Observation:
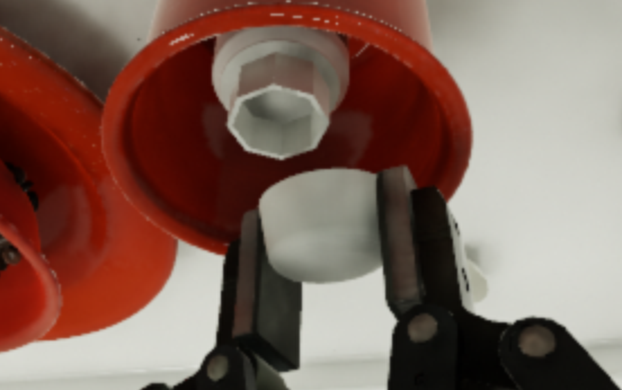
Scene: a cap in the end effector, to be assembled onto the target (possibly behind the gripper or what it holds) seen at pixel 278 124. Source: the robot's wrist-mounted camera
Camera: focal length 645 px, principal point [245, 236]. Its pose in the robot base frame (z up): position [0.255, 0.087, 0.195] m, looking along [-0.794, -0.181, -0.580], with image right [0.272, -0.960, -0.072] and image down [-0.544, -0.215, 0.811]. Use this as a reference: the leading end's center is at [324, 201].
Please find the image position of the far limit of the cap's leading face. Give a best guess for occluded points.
[320, 228]
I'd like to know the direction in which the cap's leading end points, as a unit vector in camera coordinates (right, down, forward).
[-0.06, -0.91, 0.40]
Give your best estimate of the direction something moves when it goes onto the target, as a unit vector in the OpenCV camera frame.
[0.07, -0.81, 0.58]
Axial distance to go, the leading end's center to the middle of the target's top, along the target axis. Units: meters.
0.021 m
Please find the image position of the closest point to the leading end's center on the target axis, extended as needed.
[274, 186]
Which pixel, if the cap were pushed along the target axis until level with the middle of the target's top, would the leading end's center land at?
[324, 139]
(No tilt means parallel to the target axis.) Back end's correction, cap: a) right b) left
b
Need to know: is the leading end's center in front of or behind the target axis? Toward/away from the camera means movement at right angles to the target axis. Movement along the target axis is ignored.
behind
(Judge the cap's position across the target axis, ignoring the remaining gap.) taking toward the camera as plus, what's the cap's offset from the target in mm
-5 mm
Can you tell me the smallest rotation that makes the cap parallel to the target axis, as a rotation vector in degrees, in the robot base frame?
[-10, 9, 0]
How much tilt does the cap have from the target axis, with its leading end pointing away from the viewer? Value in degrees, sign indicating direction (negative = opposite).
-12
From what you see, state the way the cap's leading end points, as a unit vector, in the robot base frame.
[0.16, 0.18, -0.97]
